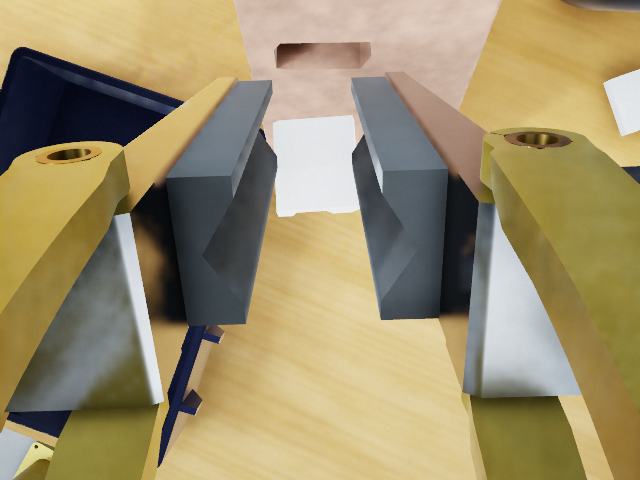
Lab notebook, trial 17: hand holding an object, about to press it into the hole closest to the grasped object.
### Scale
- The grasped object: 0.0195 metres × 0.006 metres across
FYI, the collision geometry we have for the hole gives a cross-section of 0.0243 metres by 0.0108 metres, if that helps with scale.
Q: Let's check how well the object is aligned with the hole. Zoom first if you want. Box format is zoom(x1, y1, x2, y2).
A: zoom(160, 0, 450, 290)
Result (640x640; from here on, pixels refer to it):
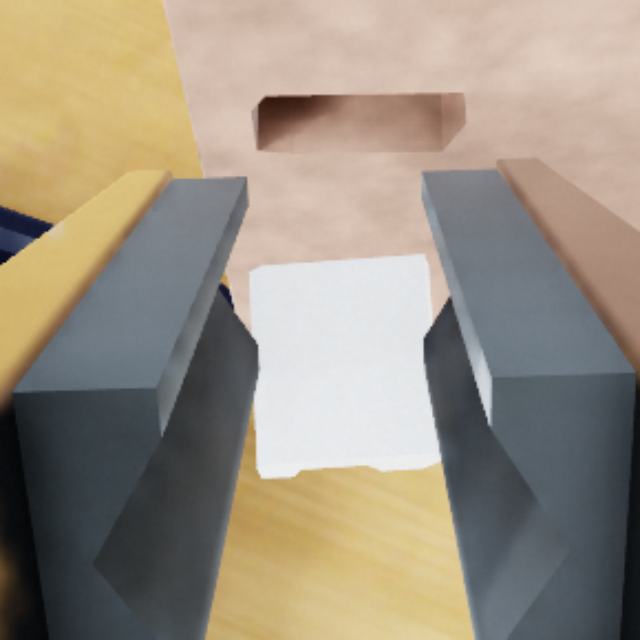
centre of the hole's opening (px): (359, 124)
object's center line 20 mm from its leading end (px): (349, 448)
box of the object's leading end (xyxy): [250, 255, 427, 286]
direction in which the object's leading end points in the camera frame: [-0.06, -0.98, 0.20]
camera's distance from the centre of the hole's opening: 15.1 cm

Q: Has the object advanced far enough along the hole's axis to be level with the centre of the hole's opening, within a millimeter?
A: no
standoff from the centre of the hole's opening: 18.4 mm
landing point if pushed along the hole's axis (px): (339, 128)
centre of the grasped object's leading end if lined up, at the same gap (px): (360, 268)
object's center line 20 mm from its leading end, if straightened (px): (339, 441)

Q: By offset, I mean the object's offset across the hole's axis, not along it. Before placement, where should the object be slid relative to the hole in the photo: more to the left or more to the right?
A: It should be slid more to the right.

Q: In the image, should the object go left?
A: No

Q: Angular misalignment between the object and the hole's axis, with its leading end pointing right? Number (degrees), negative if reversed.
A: -3

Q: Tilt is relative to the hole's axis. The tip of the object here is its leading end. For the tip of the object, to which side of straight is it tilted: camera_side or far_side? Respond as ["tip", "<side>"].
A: ["tip", "camera_side"]

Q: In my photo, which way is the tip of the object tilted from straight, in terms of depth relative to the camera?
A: Toward the camera

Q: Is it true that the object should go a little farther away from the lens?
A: No

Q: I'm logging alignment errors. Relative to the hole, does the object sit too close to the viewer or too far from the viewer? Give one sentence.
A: It sits too far from the viewer.
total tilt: 7°
